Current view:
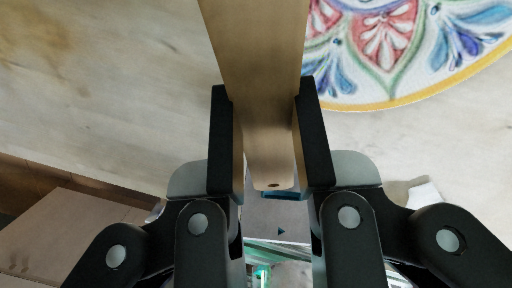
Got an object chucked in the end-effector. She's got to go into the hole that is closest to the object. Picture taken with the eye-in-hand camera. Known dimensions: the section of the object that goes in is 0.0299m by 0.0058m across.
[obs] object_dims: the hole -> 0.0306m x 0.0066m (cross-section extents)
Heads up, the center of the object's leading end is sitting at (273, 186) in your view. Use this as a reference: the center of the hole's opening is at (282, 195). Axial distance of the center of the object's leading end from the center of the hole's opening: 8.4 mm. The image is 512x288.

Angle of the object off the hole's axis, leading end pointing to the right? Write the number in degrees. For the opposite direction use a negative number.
1

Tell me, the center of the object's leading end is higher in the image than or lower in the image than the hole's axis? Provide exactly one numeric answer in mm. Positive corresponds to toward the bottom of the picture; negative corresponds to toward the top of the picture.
-4.6

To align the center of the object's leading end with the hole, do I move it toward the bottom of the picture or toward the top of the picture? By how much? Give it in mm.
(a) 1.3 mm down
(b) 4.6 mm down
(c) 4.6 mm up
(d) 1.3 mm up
b

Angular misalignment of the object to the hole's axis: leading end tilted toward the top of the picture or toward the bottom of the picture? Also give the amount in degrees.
0 degrees

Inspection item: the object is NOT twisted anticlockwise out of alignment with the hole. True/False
False

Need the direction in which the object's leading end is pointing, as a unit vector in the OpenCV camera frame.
[0.09, 0.46, 0.88]

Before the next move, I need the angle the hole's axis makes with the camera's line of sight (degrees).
14

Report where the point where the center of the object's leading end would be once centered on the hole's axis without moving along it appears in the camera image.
(282, 192)

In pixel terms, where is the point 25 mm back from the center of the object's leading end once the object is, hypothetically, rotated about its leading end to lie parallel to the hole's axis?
(273, 176)

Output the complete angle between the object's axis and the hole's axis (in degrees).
1
